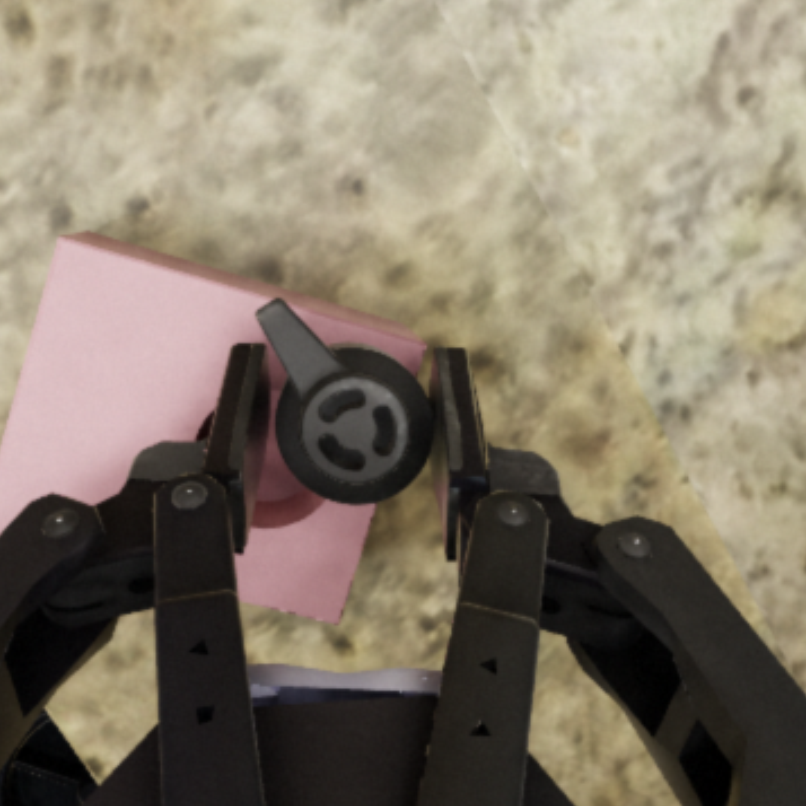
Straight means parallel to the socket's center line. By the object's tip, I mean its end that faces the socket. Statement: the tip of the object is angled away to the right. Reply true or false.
true
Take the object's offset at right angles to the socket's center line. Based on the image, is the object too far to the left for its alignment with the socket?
No
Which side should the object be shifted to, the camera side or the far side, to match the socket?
The far side, 6.6 mm.
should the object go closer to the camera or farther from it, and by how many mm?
farther from the camera, 6.6 mm
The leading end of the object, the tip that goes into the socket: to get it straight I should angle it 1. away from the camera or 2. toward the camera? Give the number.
2
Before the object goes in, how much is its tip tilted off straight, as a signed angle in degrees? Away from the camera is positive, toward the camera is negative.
+8.3°
